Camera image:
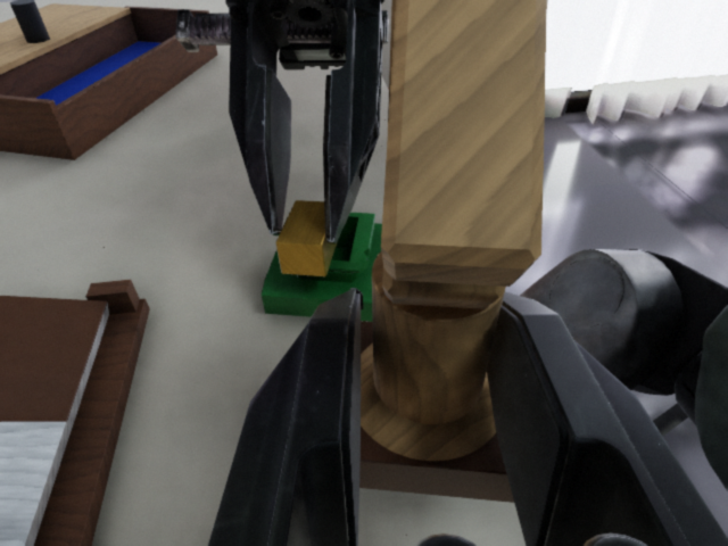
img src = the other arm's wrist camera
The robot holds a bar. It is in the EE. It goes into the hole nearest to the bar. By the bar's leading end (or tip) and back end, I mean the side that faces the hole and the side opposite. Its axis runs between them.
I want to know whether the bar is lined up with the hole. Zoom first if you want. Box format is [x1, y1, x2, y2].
[230, 180, 390, 340]
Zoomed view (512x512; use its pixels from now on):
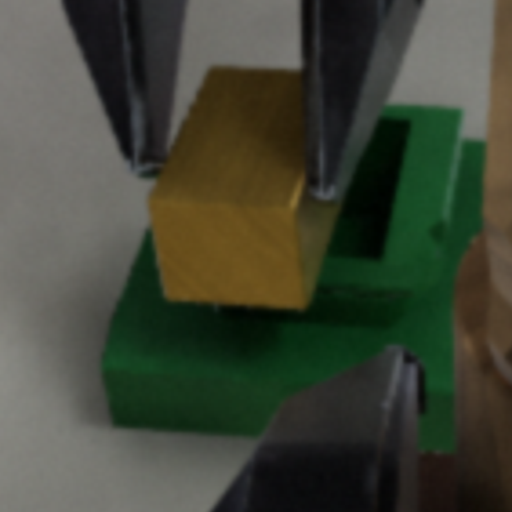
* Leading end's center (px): (263, 234)
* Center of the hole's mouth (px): (325, 181)
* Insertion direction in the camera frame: [0.02, 0.75, 0.67]
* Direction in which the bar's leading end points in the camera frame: [0.04, 0.76, 0.65]
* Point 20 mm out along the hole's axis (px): (314, 38)
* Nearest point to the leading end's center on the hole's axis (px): (324, 169)
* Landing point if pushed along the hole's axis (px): (264, 247)
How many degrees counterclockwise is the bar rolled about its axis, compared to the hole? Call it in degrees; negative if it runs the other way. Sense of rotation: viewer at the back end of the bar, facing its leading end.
-2
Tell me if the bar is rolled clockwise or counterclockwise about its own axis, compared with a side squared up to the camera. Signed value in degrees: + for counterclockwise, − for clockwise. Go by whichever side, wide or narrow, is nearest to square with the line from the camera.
-18
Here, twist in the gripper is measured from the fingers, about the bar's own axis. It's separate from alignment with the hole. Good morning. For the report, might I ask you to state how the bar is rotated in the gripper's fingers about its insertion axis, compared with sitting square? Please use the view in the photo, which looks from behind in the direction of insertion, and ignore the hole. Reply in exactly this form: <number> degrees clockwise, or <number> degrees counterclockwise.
3 degrees clockwise
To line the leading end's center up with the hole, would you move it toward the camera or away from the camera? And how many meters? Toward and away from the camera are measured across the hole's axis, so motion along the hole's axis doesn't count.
Away, 0.011 m
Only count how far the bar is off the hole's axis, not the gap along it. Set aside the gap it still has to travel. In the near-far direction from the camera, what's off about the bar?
It's too near the camera.
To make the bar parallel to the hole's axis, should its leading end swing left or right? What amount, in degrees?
Left, 1°
